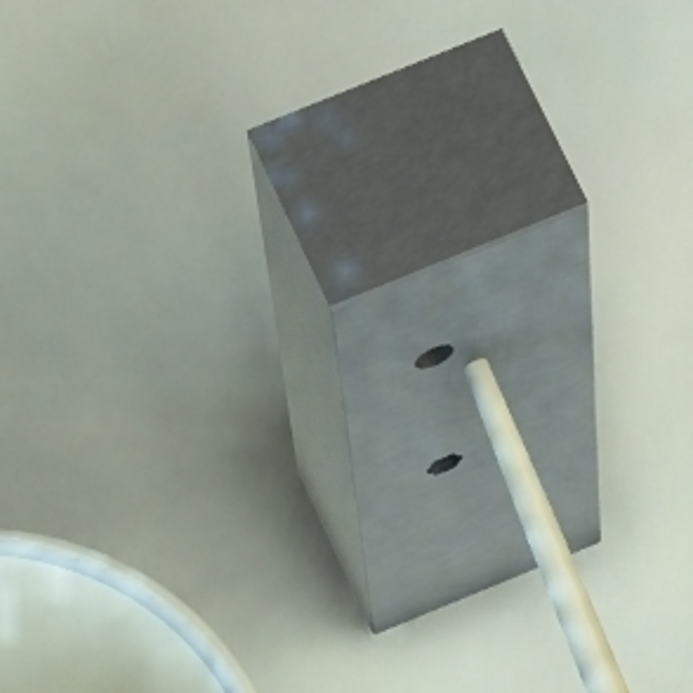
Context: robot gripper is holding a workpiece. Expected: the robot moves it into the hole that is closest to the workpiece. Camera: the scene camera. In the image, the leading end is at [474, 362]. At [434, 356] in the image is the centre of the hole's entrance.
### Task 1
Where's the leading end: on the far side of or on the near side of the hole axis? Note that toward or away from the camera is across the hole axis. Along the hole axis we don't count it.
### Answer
Far side
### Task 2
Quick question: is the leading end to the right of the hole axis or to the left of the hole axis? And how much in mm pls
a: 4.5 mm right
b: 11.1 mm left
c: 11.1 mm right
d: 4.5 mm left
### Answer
a
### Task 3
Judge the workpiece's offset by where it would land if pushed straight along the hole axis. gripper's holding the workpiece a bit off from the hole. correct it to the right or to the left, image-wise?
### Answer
to the left
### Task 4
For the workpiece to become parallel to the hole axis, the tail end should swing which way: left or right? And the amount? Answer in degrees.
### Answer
Right, 3°
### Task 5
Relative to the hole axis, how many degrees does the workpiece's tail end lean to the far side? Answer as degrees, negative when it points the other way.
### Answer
7
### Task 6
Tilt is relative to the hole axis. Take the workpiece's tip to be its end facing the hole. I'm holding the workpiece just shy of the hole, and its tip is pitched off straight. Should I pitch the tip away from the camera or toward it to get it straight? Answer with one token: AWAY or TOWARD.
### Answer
AWAY
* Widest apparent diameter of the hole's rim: 43 px
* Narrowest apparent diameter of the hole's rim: 17 px
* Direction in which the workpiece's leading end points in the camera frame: [-0.36, -0.89, 0.27]
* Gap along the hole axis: 1.4 mm
